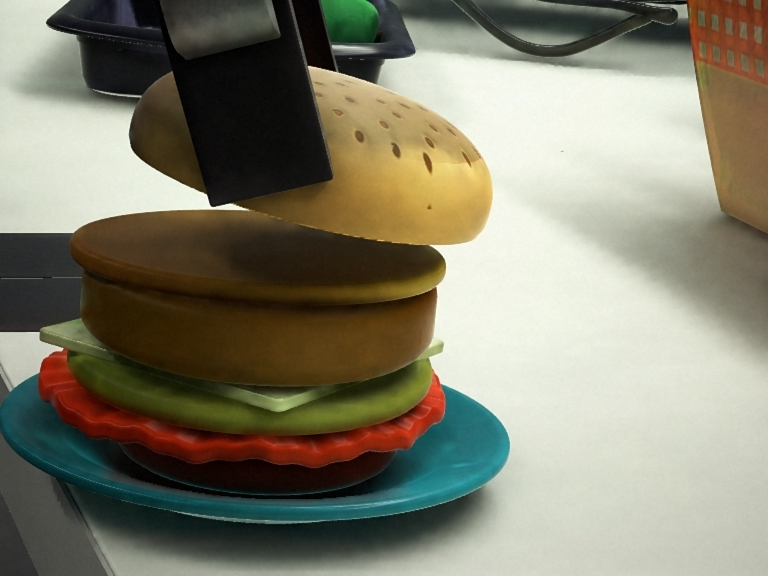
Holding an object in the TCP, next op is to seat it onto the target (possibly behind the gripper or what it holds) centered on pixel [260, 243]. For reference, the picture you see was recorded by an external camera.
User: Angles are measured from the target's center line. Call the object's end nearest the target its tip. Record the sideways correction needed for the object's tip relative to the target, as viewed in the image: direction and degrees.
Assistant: Right, 10.2°
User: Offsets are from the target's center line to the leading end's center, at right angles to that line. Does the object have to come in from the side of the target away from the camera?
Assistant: No
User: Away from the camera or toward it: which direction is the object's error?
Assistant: Toward the camera.
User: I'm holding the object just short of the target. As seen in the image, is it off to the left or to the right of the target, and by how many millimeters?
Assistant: To the right, 7.9 mm
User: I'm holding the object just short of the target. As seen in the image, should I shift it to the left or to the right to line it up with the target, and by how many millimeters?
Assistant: To the left, 7.9 mm
